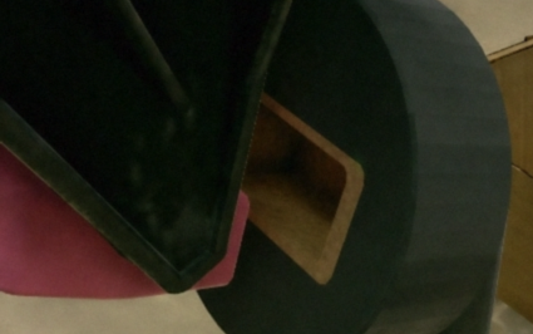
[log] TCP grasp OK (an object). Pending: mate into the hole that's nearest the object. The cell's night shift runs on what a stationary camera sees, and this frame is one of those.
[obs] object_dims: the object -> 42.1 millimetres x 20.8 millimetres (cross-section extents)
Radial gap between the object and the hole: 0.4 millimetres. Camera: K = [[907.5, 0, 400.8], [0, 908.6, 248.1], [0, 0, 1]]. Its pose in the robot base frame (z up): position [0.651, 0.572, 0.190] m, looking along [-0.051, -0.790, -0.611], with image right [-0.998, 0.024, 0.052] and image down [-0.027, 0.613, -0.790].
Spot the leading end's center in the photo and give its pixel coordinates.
(191, 195)

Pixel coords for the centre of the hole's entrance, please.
(271, 169)

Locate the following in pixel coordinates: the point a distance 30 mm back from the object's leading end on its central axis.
(48, 203)

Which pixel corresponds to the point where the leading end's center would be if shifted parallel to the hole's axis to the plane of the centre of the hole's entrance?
(234, 194)

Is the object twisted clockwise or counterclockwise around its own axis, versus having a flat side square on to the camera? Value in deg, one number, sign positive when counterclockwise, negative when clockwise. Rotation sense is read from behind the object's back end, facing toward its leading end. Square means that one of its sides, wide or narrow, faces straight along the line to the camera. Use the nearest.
-28.4

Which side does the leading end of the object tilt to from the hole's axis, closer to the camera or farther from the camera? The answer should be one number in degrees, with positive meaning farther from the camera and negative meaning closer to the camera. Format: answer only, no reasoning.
-1.7

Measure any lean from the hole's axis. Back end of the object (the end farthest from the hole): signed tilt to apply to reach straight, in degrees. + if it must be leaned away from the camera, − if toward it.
-1.7°

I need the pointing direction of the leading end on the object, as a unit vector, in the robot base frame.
[-0.75, -0.58, -0.31]

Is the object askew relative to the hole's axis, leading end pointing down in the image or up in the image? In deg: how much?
up, 1.9°

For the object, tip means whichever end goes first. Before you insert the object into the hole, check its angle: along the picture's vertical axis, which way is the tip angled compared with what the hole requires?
Up

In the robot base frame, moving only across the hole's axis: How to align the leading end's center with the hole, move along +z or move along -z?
+z

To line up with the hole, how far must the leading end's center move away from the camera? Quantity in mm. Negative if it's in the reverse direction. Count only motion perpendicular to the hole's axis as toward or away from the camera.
-13.5

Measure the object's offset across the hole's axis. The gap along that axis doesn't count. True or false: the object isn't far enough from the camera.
False

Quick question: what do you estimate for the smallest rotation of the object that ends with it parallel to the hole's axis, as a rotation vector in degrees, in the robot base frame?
[1, -2, 1]
